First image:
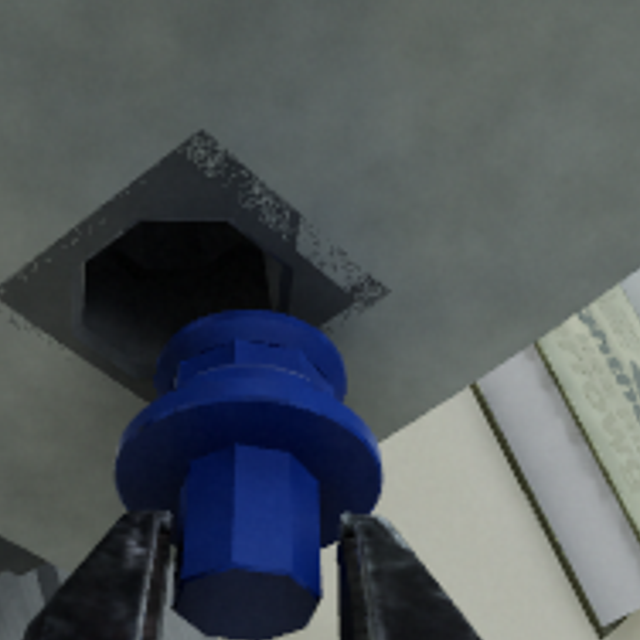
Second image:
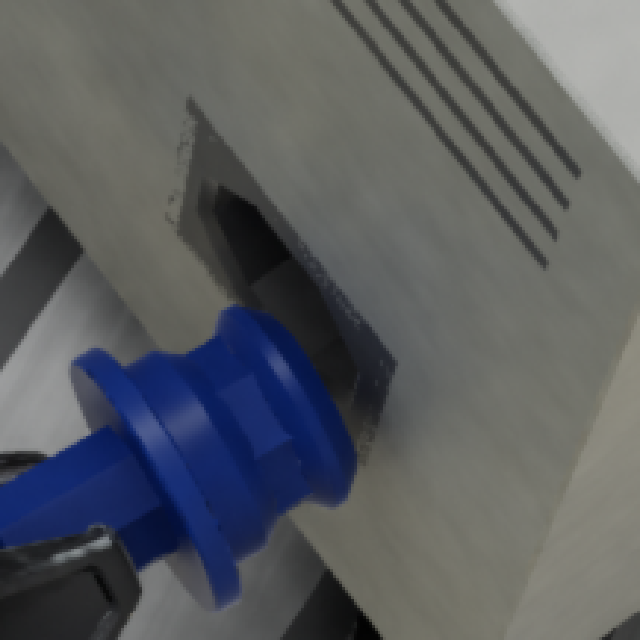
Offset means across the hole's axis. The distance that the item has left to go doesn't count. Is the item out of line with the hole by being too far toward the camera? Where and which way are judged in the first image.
No

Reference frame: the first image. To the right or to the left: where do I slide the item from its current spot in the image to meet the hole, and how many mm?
To the left, 6.1 mm

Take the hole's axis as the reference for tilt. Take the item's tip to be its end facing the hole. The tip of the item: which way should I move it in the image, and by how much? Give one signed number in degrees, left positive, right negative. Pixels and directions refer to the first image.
6°

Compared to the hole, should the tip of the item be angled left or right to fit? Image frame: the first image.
Left.

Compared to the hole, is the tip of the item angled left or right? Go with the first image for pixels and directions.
Right.

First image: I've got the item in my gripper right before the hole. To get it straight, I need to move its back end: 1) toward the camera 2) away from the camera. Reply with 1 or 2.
2
